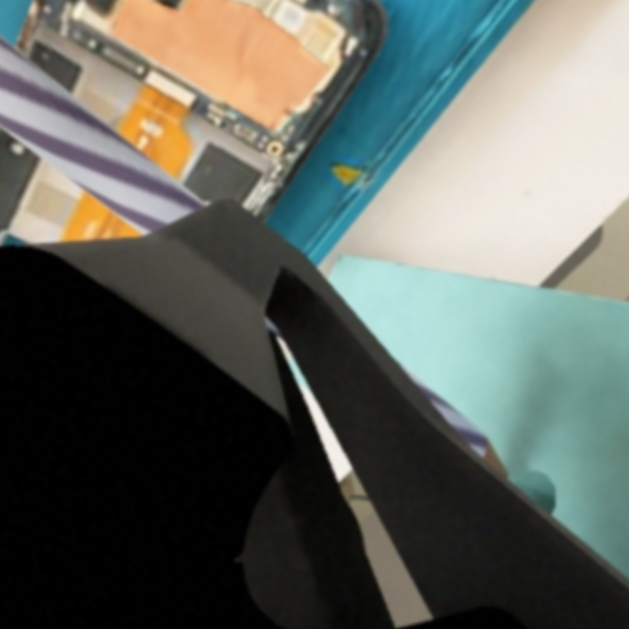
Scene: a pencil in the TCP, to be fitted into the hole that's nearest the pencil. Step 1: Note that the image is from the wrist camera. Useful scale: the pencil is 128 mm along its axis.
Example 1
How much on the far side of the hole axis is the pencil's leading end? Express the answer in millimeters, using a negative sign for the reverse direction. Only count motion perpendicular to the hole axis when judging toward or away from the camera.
4.3
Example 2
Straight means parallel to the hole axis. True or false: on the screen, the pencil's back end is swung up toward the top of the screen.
True
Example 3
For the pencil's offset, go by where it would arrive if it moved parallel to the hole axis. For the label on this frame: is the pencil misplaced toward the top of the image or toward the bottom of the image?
Top
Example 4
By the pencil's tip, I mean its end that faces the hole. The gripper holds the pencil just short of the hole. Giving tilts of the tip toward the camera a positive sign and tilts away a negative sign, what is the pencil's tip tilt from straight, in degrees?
-2°
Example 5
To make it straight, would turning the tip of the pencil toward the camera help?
Yes
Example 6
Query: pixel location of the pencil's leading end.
[500, 477]
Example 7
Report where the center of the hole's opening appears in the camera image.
[531, 499]
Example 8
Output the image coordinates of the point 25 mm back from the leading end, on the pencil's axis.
[395, 394]
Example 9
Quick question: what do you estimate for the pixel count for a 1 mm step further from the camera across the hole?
5.3
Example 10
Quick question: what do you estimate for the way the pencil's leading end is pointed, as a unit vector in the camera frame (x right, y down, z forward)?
[0.72, 0.59, 0.37]
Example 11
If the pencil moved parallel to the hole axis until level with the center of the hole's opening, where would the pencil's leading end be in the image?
[513, 483]
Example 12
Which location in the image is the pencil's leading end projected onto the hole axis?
[518, 494]
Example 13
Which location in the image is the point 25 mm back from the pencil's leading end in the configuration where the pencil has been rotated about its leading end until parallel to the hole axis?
[376, 425]
